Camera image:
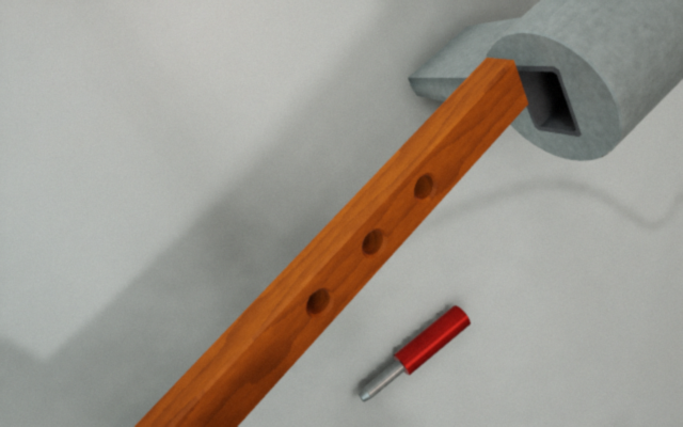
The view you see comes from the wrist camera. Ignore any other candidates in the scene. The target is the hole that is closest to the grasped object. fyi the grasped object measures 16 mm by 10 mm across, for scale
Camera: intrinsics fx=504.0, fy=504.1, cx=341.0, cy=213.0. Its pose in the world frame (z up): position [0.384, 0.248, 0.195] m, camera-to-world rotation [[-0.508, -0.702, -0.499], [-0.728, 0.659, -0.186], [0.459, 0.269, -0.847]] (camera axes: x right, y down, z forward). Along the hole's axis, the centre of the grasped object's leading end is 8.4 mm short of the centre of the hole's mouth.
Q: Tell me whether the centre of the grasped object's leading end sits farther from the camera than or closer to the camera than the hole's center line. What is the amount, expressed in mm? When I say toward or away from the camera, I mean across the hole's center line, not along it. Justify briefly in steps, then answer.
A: Leading end at (508, 80), hole at (545, 101)
Gap along the axis ≈ 8.4 mm
Pushed straight in, it lands at (528, 62)
Its miss has a component of 14.9 px closer to the camera
Scale that way ≈ 2.18 px/mm
Offset = 14.9 / 2.18 = 6.8 mm
So: closer, 6.8 mm
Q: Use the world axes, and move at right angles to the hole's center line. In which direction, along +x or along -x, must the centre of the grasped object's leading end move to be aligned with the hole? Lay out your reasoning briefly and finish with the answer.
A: Move down in the image ≈ 11.8 mm, along [-0.82, 0.00, 0.57]
Move farther from the camera ≈ 6.8 mm, along [-0.57, 0.00, -0.82]
x: 11.8 × -0.82 + 6.8 × -0.57 = -13.6 mm
So: -x
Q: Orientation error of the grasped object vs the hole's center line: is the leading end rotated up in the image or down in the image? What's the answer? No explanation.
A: up
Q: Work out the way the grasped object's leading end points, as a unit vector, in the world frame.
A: [0.05, -1.00, -0.05]
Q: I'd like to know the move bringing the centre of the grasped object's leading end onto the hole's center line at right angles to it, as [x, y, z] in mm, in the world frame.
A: [-13.6, 0.0, 1.1]
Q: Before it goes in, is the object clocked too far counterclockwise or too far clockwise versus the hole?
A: clockwise
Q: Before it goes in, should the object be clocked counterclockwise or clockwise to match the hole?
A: counterclockwise
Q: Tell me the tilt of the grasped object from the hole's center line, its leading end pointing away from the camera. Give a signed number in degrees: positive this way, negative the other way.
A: 1
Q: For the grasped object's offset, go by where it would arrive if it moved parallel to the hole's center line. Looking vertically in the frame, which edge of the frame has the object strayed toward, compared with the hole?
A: The top edge
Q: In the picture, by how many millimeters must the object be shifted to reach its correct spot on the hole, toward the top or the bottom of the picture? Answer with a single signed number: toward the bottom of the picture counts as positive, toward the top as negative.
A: +11.8 mm
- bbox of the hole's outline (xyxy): [514, 70, 577, 132]
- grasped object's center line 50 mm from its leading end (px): (393, 204)
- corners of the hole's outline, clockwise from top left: (514, 70), (555, 72), (577, 132), (537, 125)
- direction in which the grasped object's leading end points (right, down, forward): [0.68, -0.71, 0.21]
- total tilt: 4°
